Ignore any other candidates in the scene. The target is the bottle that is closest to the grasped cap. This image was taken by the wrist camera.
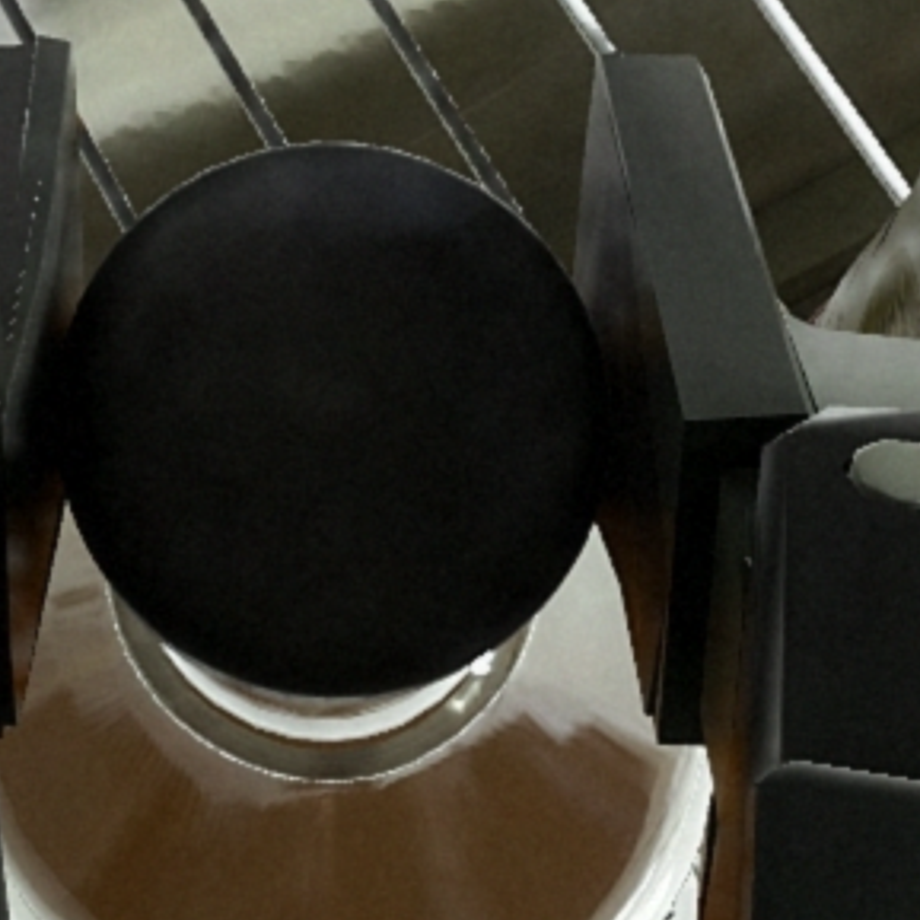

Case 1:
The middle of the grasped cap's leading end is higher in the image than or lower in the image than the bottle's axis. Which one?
Higher
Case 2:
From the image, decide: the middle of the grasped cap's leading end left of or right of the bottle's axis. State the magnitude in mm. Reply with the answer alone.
0 mm
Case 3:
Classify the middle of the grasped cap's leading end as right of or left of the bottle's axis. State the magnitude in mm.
0 mm
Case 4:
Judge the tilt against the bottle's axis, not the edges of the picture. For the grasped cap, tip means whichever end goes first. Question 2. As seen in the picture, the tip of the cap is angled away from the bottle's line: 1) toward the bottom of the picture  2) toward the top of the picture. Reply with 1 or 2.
2
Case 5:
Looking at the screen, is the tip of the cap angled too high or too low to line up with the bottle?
Too high
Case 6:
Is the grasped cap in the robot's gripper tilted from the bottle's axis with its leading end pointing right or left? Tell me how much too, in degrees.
1° left
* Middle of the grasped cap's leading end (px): (326, 434)
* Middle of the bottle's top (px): (322, 519)
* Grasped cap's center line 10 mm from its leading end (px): (331, 412)
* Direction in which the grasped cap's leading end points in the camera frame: [0.06, 0.26, 0.96]
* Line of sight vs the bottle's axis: 12°
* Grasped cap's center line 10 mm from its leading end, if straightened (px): (326, 390)
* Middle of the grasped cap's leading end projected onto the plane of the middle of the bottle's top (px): (325, 485)
